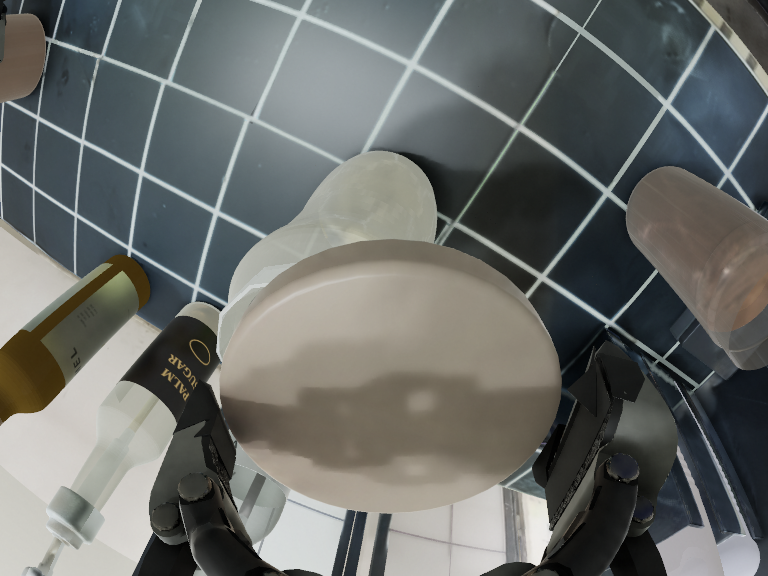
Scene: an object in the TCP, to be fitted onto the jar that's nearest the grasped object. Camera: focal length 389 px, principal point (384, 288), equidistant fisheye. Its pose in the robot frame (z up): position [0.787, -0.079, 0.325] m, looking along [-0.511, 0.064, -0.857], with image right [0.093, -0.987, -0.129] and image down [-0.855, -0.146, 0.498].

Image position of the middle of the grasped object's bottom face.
(390, 389)

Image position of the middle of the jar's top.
(307, 369)

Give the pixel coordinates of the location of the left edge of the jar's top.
(215, 337)

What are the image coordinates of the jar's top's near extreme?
(325, 285)

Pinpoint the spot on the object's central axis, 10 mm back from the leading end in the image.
(390, 410)

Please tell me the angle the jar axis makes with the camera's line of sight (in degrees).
46

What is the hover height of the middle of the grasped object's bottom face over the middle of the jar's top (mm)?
12.3

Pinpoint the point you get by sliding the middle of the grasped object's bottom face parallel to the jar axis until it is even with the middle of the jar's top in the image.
(394, 365)

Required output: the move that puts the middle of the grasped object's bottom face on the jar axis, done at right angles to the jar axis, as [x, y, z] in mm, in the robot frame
[-9.5, 32.4, 0.0]

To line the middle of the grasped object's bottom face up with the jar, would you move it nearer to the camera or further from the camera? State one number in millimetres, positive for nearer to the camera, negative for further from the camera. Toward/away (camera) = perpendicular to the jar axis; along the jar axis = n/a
-15.0

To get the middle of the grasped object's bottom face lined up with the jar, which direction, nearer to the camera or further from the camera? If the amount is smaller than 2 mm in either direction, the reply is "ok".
Further

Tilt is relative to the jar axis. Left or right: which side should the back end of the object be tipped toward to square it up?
Left

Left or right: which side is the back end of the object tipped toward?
Right

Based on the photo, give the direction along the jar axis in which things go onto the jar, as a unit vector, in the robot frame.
[0.00, 0.00, -1.00]

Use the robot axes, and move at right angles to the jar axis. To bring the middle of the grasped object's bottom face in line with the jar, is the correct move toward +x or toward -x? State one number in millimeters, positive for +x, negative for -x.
-9.5

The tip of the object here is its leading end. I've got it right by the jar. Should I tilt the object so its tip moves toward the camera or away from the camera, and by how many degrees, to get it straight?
Tip toward the camera, 5°

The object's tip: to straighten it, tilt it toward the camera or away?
Toward, by 5°.
